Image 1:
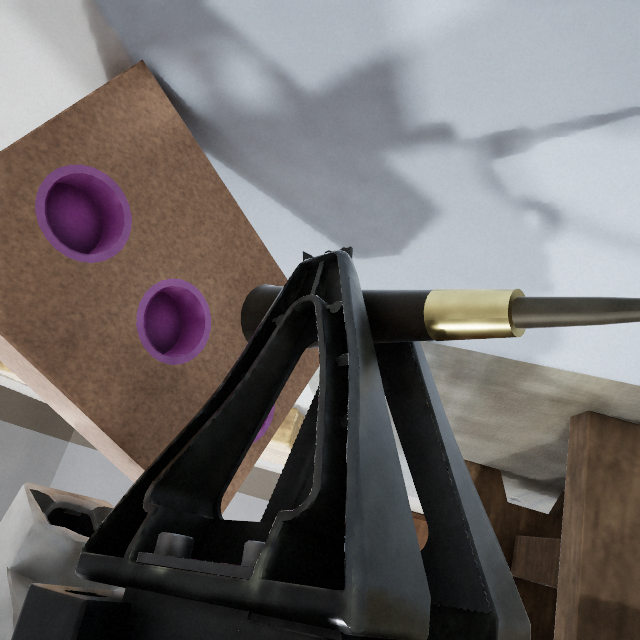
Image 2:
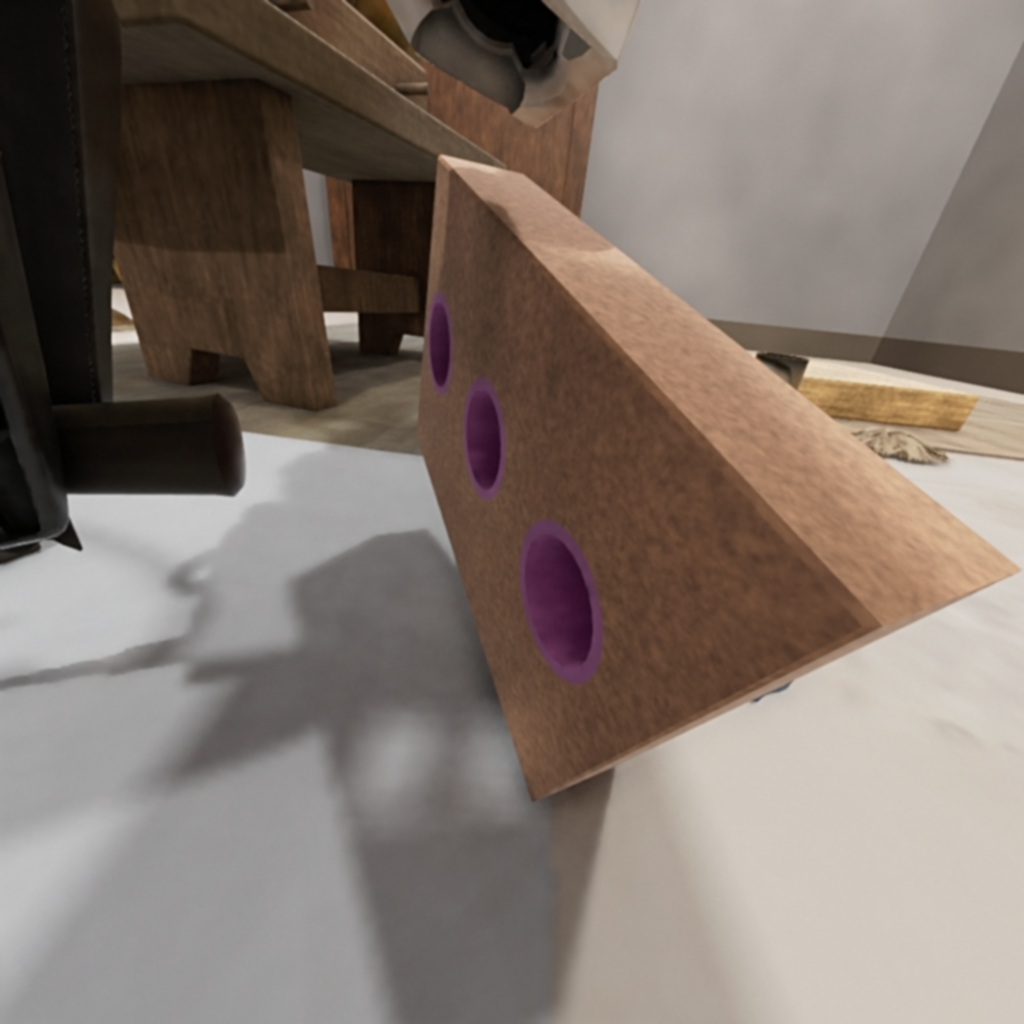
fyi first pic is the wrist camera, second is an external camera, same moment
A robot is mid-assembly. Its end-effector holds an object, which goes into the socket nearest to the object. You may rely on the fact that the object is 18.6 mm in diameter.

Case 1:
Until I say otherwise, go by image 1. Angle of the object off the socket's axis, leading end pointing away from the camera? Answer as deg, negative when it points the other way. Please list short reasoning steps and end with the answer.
If it were straight, the object would be seen about 42° from end-on
It's seen about 41° from end-on
Its tail end leans 42 - 41 = 1° closer to the camera, so its leading end points farther from the camera
Answer: 1
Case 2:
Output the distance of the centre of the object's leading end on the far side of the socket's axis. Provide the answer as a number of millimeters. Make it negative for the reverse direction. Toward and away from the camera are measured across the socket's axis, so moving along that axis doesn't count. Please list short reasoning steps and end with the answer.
Image 1: leading end at (262, 319), socket at (175, 321)
Image 2: leading end at (240, 445), socket at (481, 440)
Let g be the gap along the axis, d the offset away from image 1's camera, and s the offset downward in image 1
s ≈ 0.4 mm
In image 1 it looks 22.8 mm out along the axis: 0.55 g + 0.84 d = 22.8
In image 2 it looks 44.3 mm out along the axis: 0.94 g + 0.33 d + 0.05 s = 44.3
Solving: g = 48.8 mm, d = -4.8 mm
Answer: -4.8
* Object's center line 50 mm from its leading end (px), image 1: (420, 315)
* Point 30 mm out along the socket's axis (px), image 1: (232, 319)
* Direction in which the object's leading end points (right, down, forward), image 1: [-0.73, 0.02, 0.68]
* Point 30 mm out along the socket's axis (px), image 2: (348, 446)
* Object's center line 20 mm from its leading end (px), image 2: (97, 450)
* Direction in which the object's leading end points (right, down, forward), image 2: [0.91, -0.10, 0.40]
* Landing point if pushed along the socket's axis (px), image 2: (487, 435)
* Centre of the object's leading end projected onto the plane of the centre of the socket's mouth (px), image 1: (164, 323)
